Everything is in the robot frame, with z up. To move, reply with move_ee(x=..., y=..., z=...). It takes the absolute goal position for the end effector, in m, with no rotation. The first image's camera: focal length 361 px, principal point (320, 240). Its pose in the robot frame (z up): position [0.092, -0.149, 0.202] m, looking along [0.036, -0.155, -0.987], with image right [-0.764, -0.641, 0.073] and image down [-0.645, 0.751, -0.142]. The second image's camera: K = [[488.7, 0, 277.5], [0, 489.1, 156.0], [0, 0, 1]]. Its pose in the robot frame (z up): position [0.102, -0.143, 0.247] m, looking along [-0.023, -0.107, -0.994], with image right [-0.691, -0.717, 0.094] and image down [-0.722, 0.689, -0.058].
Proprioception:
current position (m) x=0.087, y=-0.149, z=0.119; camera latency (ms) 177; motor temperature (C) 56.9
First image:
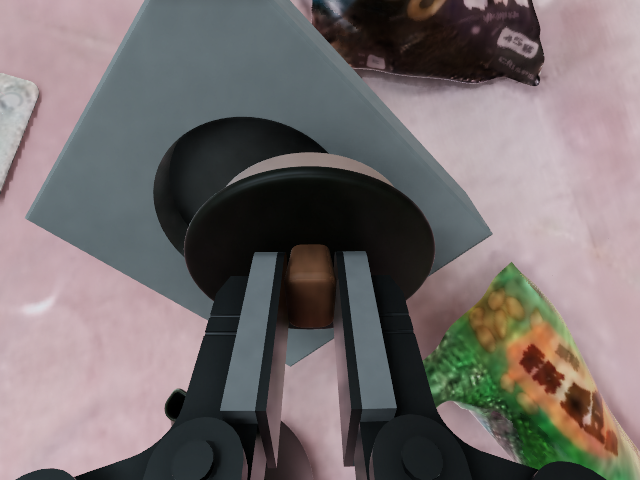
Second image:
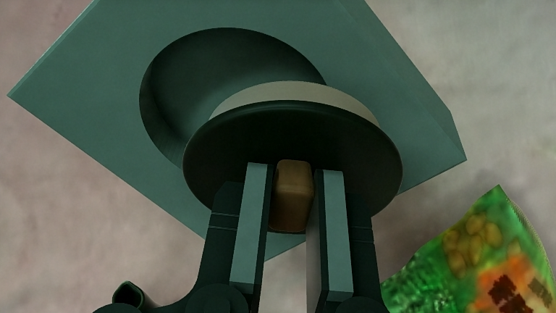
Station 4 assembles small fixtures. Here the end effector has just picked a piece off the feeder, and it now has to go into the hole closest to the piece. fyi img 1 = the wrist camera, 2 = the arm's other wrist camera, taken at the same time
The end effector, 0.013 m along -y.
move_ee(x=0.087, y=-0.162, z=0.119)
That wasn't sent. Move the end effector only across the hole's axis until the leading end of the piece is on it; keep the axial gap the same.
move_ee(x=0.098, y=-0.133, z=0.112)
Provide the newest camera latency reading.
177 ms
